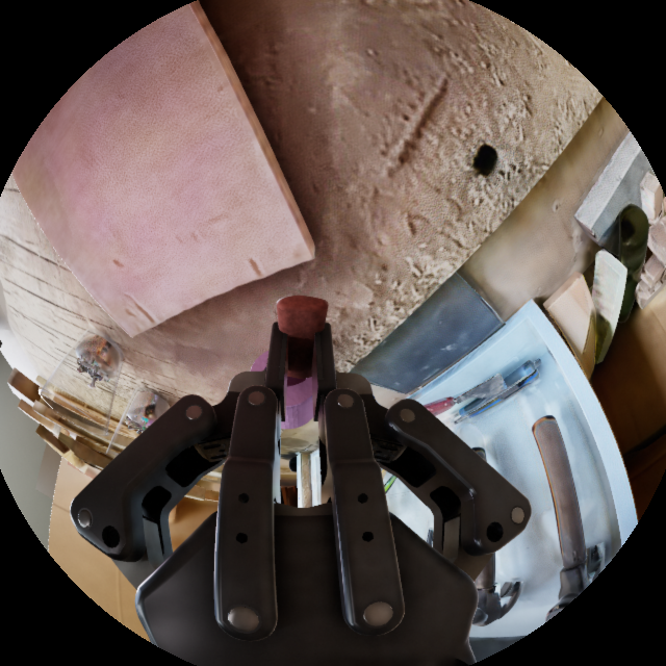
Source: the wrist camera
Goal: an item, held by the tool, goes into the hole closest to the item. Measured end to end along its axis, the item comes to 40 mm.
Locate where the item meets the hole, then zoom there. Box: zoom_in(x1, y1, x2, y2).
zoom_in(200, 260, 380, 440)
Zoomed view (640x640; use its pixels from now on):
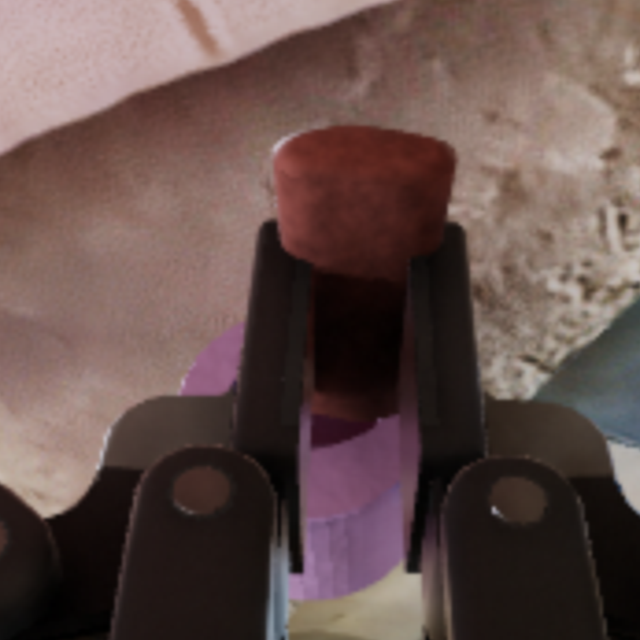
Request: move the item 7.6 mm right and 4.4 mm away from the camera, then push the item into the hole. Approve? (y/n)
No. That move goes the wrong way. Tilt the item's tail end 4.9° towards the camera, pivoting on its leading end. Move the item 7.6 mm left and 4.4 mm away from the camera. Then push it straight in.
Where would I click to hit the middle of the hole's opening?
[303, 404]
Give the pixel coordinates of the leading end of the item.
[355, 391]
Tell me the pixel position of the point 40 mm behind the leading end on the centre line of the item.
[365, 148]
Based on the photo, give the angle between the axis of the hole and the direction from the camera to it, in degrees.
34.2°
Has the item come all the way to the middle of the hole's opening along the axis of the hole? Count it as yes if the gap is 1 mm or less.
no
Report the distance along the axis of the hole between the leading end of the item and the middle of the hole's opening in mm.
9.1 mm
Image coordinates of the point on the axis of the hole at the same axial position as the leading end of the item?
[299, 368]
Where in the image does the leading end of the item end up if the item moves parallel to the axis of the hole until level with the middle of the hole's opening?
[356, 426]
